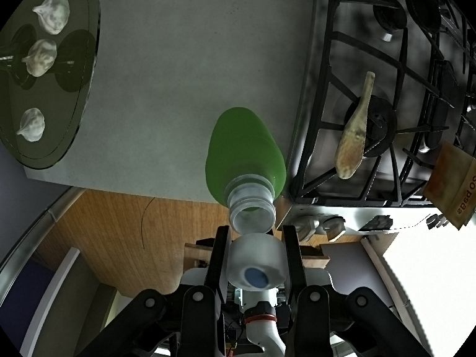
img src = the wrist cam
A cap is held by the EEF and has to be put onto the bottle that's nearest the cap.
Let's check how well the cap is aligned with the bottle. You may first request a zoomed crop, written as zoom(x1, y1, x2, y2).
zoom(190, 200, 310, 320)
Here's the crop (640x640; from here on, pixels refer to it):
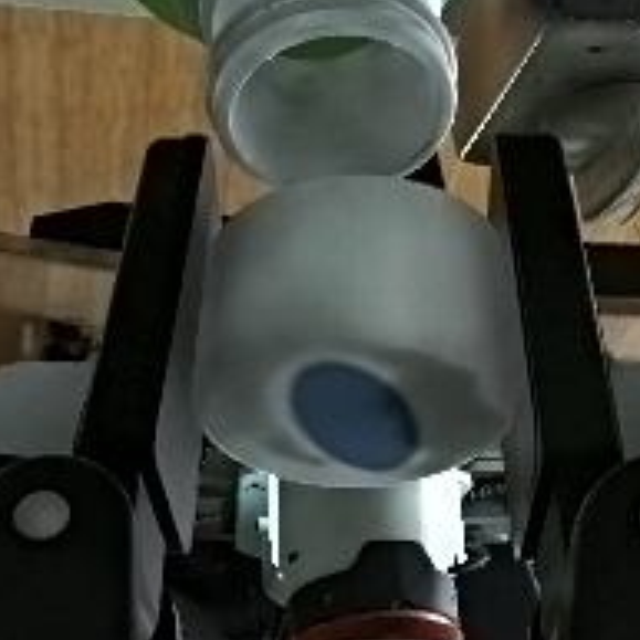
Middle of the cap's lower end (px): [356, 276]
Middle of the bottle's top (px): [336, 119]
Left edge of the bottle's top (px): [214, 135]
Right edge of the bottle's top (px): [458, 101]
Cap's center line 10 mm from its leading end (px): [356, 358]
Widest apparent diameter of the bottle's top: 246 px
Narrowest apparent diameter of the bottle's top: 178 px
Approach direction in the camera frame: [-0.03, -0.49, 0.87]
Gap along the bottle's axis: 1.48 cm
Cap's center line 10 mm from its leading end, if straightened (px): [366, 357]
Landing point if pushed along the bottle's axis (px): [342, 172]

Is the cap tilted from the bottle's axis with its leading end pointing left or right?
Right

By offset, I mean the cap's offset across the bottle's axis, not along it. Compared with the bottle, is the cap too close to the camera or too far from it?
Too far

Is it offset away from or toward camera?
Away
